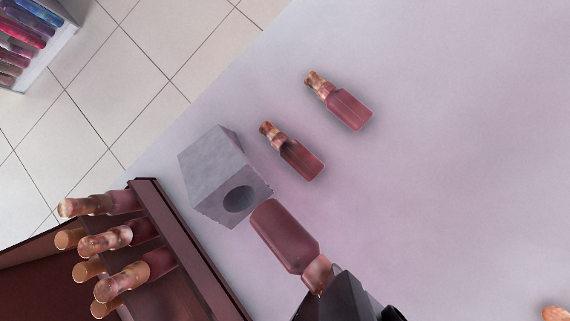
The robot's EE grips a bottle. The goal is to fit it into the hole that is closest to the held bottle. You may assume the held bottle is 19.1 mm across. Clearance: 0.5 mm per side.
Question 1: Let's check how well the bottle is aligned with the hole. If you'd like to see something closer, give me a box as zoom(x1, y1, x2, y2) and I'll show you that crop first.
zoom(200, 120, 400, 320)
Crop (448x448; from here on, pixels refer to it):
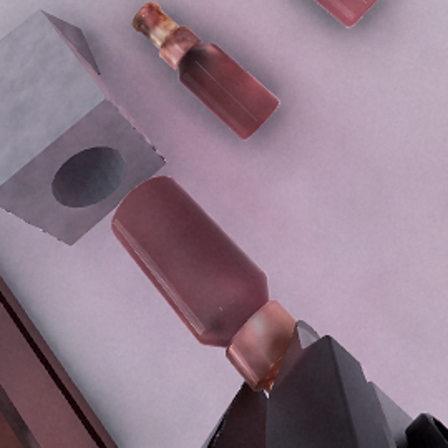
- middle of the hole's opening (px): (90, 177)
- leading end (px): (140, 202)
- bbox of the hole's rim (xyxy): [52, 146, 126, 207]
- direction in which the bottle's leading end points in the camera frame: [-0.66, -0.56, 0.51]
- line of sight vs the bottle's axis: 65 degrees
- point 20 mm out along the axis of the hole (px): (121, 233)
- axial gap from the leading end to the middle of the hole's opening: 16 mm
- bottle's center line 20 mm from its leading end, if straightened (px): (183, 266)
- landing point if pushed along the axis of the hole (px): (114, 161)
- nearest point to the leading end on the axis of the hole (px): (115, 221)
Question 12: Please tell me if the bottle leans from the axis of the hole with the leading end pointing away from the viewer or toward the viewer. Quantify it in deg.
12 degrees toward
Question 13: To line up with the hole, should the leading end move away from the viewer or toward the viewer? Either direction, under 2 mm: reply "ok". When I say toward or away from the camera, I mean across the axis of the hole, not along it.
ok
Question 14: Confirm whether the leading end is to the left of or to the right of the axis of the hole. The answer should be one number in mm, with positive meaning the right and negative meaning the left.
7
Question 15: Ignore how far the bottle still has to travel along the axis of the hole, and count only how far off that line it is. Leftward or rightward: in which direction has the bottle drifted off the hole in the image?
Rightward
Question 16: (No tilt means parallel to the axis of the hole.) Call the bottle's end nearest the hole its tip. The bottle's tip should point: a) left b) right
b
